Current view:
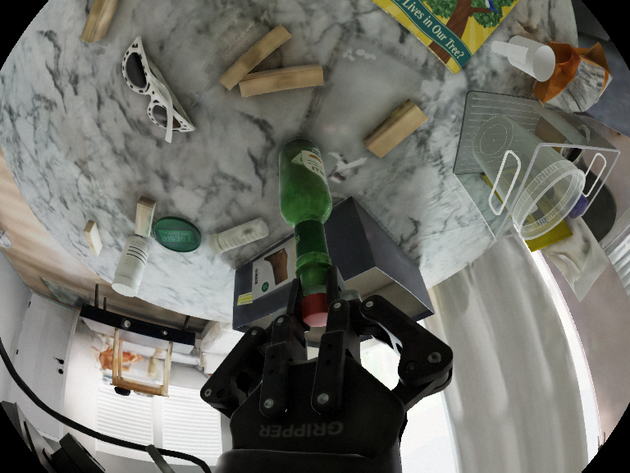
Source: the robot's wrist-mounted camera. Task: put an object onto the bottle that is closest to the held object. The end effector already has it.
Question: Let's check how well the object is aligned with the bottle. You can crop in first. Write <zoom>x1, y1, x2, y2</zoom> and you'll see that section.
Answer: <zoom>270, 250, 370, 350</zoom>
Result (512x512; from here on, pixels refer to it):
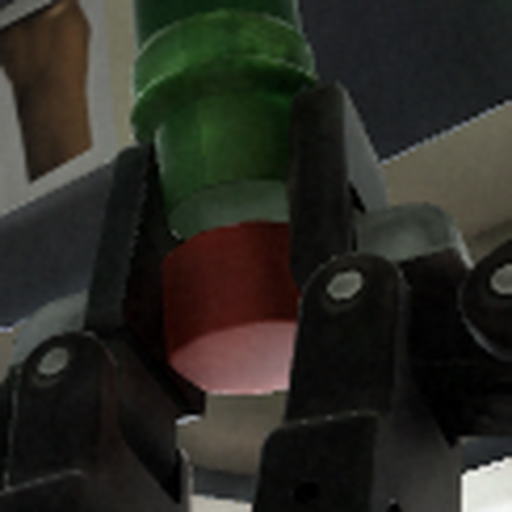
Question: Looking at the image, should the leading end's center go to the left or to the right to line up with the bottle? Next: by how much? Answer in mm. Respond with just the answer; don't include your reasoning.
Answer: 0.3 mm left
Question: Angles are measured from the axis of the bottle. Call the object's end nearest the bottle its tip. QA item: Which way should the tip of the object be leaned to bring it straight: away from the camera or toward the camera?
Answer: The tip should be leaned 4.8° toward the camera.
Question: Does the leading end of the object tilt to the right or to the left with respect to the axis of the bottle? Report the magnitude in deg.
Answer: 0.9° right
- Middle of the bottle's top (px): (241, 214)
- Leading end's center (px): (249, 263)
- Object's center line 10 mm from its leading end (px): (257, 329)
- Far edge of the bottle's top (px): (245, 245)
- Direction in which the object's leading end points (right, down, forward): [-0.09, -0.72, 0.69]
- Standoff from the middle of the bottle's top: 7.0 mm
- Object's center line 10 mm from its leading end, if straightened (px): (258, 331)
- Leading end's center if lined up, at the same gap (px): (247, 261)
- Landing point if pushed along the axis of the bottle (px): (243, 216)
